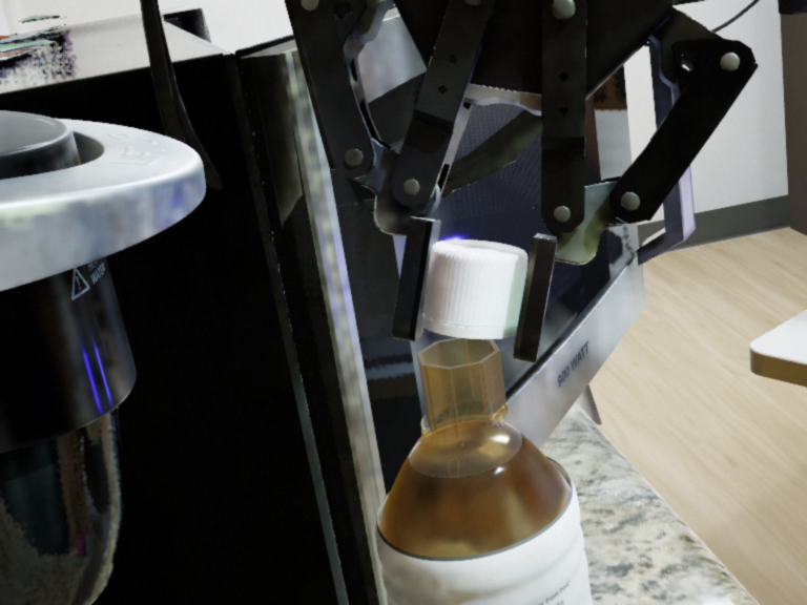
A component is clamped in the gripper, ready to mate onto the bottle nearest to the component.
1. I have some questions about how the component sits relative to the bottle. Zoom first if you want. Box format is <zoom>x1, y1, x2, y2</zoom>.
<zoom>390, 240, 610, 460</zoom>
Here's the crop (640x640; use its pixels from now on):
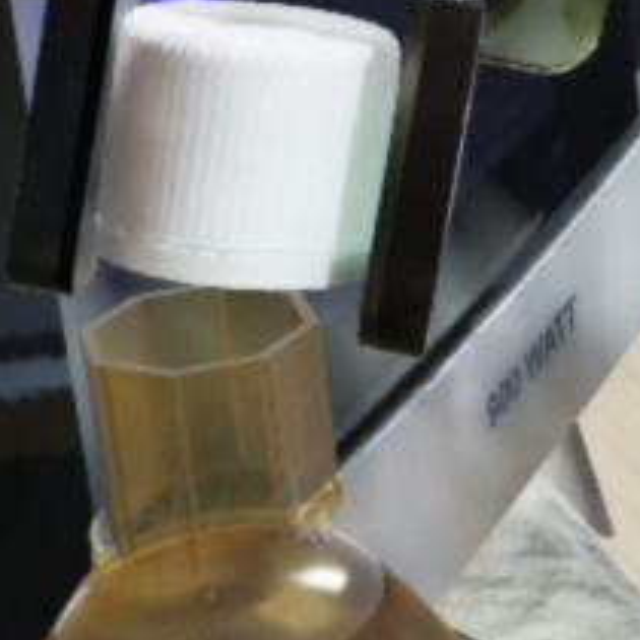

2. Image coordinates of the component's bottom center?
(236, 254)

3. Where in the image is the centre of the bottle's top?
(197, 325)

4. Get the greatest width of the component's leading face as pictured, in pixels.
288

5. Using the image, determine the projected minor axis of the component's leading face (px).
66

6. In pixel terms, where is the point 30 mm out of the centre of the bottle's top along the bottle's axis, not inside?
(157, 54)

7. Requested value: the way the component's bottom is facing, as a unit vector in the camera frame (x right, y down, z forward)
[-0.07, 0.98, 0.21]

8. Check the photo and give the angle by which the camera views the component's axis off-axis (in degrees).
77

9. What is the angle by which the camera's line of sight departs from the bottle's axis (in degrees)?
68

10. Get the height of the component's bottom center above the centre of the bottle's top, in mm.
6.4

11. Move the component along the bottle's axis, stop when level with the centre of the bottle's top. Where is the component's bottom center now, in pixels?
(244, 311)

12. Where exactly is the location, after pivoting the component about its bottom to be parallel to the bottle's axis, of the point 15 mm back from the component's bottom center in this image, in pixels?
(217, 120)

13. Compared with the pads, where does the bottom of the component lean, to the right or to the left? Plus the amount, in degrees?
4° right

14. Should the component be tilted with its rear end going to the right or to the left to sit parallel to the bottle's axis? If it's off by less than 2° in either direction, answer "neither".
Left

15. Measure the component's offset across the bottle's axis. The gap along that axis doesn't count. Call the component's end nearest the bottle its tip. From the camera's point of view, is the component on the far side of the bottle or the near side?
The far side

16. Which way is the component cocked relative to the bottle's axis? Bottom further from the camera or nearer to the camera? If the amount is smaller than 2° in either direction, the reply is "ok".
Nearer

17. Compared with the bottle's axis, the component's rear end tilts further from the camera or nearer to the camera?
Further
